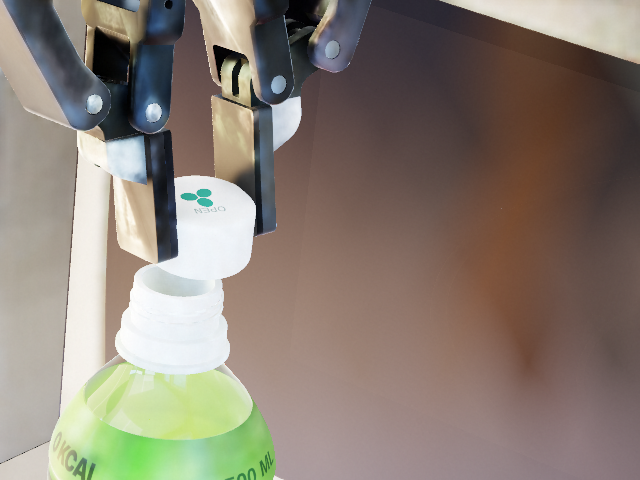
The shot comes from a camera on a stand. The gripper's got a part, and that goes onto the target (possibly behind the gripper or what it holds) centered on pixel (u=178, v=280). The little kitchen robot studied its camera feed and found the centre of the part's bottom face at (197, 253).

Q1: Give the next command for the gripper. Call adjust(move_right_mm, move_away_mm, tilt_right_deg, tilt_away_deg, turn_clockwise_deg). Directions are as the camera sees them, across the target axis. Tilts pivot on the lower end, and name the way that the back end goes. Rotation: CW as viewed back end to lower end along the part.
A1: adjust(-4.7, -7.4, -1, 7, 0)

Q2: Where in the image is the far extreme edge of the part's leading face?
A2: (200, 225)

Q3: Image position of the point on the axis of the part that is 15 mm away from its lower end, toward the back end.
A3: (202, 208)

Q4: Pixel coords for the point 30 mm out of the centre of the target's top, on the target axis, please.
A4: (187, 182)

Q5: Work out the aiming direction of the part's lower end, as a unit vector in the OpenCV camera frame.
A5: [-0.12, 0.84, 0.52]

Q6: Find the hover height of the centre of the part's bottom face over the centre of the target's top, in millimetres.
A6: 5 mm

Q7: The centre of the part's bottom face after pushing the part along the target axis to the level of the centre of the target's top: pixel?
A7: (196, 270)
